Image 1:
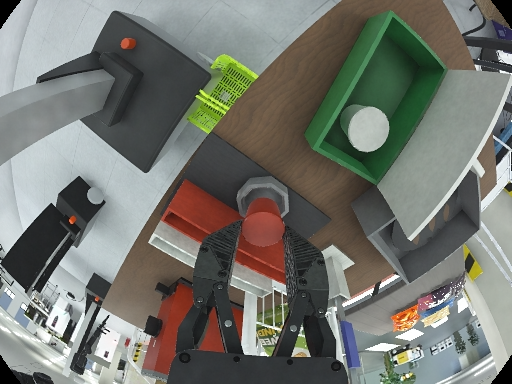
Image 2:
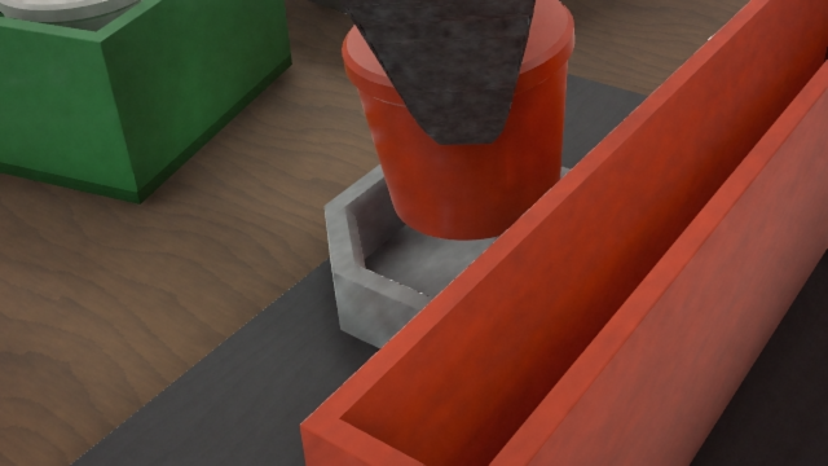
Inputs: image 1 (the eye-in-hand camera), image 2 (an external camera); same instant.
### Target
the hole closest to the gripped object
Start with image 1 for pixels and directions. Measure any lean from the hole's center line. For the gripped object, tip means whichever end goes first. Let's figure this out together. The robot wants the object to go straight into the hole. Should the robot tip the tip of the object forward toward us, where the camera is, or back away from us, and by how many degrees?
Forward toward us, 5 degrees.

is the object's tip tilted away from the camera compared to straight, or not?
yes

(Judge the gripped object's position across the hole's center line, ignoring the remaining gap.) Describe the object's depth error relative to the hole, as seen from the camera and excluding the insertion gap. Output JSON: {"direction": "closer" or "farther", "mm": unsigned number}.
{"direction": "farther", "mm": 1.8}
